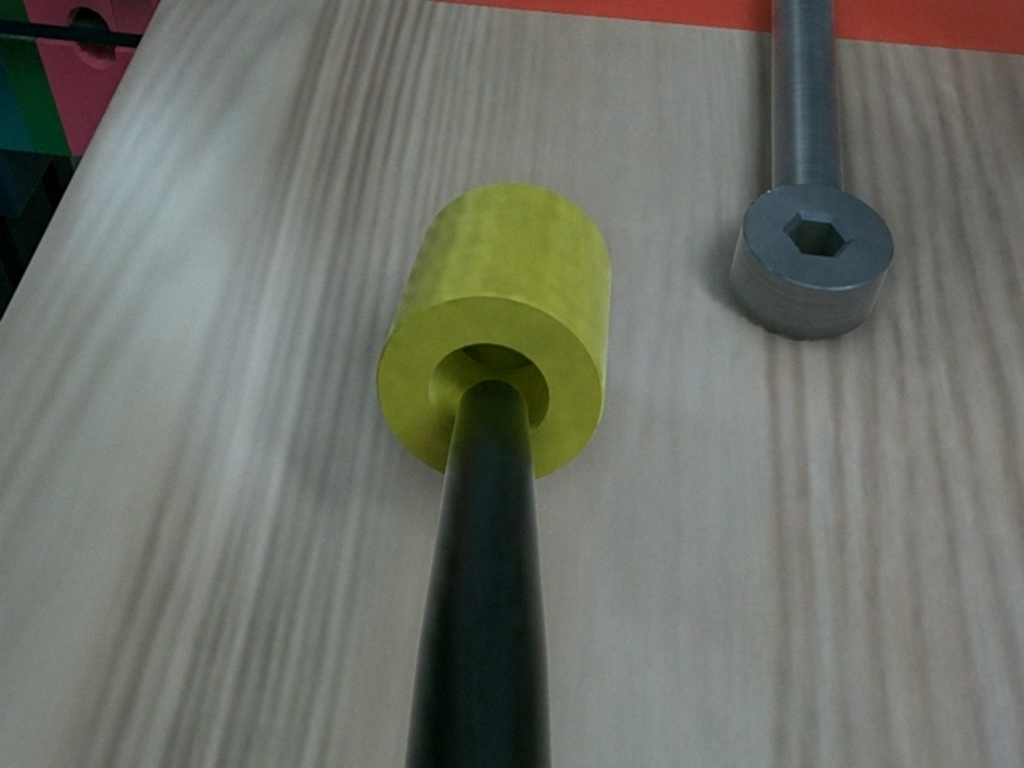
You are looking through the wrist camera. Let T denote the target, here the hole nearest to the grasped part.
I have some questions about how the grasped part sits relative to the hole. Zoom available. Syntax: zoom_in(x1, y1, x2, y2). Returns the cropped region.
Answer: zoom_in(320, 240, 660, 580)
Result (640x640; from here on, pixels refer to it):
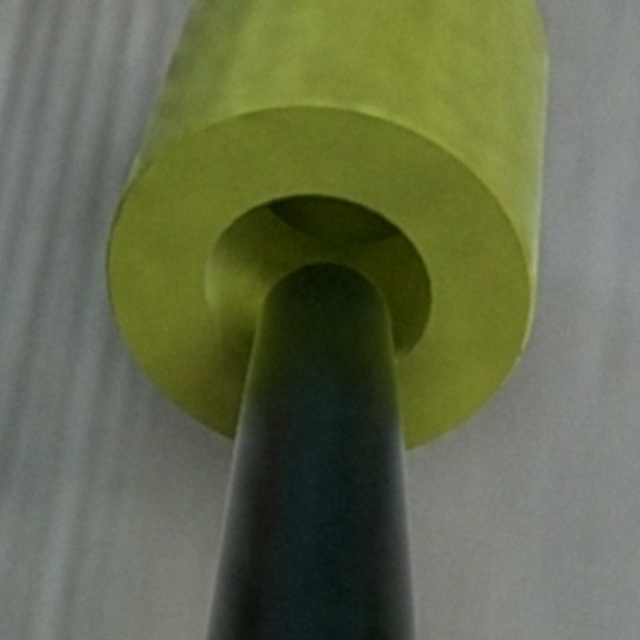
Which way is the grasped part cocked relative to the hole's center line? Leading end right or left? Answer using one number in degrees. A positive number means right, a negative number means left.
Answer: -4
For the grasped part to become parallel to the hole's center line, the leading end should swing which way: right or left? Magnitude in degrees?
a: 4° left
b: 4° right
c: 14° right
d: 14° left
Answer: b
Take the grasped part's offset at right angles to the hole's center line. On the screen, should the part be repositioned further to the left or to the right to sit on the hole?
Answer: It should be repositioned further to the left.
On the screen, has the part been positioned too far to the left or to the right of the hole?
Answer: It has been positioned too far to the right.
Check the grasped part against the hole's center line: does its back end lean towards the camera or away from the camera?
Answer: towards
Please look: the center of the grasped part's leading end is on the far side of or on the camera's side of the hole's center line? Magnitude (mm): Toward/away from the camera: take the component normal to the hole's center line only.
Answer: far side, 0.5 mm
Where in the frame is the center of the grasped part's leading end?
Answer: [325, 304]
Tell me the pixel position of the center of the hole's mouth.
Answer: [317, 292]
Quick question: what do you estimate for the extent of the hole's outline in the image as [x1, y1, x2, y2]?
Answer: [204, 194, 431, 385]
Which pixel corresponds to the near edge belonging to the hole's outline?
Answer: [337, 196]
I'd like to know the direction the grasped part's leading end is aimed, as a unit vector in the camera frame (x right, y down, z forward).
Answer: [0.01, -0.48, 0.88]
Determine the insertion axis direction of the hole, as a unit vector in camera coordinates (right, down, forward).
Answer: [0.10, -0.54, 0.84]
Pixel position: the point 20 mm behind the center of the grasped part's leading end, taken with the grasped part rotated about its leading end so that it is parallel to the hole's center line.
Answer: [285, 504]
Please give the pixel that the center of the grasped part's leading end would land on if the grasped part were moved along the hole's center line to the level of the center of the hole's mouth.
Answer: [326, 301]
